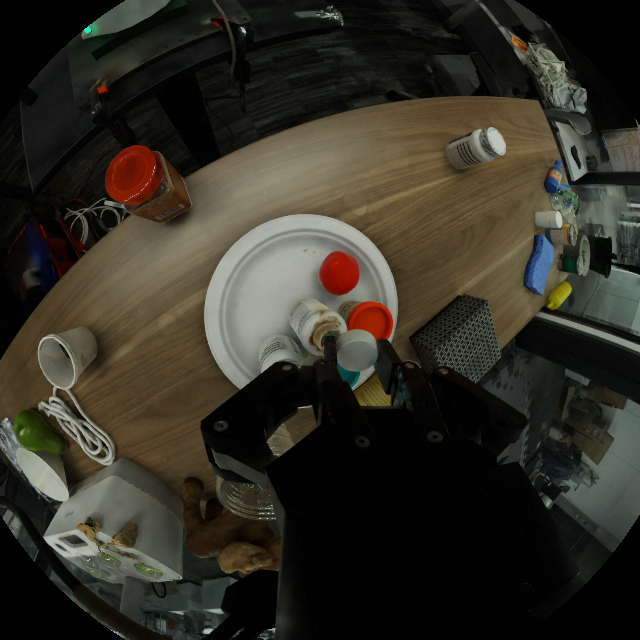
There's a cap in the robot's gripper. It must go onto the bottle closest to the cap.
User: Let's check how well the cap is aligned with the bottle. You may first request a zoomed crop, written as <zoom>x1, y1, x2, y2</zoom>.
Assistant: <zoom>290, 270, 400, 380</zoom>
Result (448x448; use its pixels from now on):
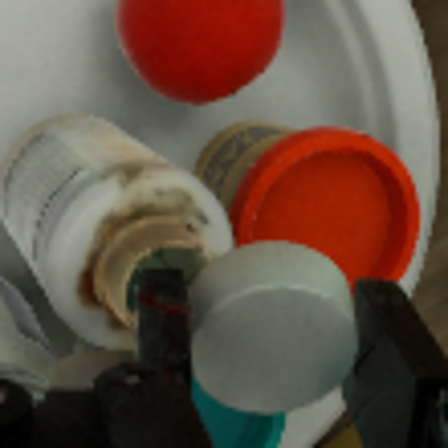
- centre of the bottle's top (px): [173, 293]
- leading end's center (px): [267, 308]
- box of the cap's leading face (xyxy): [183, 239, 350, 370]
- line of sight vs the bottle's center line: 26°
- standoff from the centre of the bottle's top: 37.1 mm
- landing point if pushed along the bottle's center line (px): [195, 244]
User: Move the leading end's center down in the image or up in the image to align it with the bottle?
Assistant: down
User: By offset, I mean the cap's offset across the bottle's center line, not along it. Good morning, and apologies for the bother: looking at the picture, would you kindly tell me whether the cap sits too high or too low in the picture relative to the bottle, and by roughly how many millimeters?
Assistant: Too high, by 9.6 mm
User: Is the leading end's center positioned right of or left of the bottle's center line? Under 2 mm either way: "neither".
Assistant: right
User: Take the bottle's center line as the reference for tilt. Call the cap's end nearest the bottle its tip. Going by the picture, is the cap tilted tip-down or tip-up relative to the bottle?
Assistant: tip-up
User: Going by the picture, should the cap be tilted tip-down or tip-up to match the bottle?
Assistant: tip-down
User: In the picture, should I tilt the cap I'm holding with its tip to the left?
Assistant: Yes
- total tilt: 24°
